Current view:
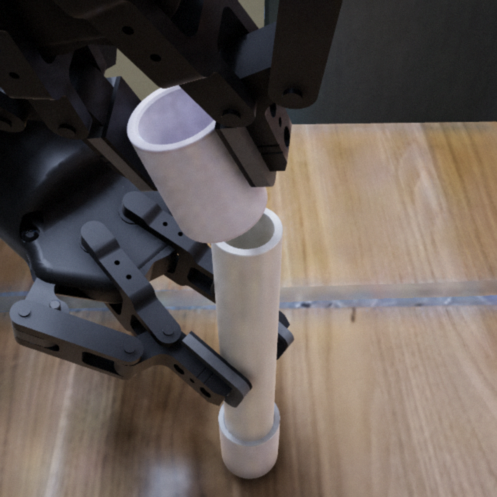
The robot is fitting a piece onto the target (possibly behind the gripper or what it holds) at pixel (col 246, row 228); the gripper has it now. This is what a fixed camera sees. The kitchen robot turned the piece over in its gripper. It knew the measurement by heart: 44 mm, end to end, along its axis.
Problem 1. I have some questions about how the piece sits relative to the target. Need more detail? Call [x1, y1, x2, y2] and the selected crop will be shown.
[150, 50, 410, 310]
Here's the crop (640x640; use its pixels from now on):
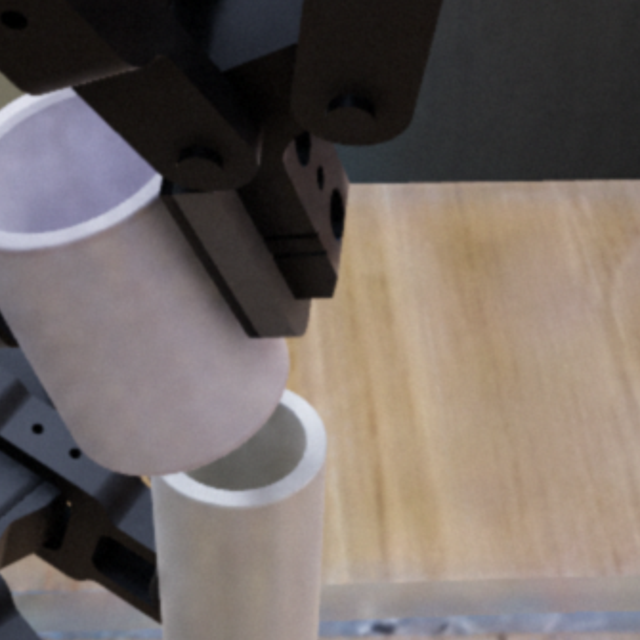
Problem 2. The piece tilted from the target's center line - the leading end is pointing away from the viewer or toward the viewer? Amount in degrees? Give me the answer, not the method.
Away, 3.2°
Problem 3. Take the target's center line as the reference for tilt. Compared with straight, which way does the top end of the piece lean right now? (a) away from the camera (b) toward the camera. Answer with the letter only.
b
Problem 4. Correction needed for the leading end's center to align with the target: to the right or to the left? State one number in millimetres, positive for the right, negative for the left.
8.6
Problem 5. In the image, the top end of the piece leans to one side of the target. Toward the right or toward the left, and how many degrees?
Toward the left, 16.0°
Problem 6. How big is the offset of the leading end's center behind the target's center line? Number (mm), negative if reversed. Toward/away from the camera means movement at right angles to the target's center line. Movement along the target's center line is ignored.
2.0
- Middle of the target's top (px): x=238, y=438
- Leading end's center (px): x=178, y=386
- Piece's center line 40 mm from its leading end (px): x=79, y=176
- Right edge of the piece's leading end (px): x=290, y=361
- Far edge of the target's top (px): x=235, y=377
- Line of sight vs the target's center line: 45.0°
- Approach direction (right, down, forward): [0.00, 0.68, 0.73]
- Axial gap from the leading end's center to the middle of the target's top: 9.1 mm
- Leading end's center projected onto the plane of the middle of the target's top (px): x=180, y=431
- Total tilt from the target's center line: 16.3°
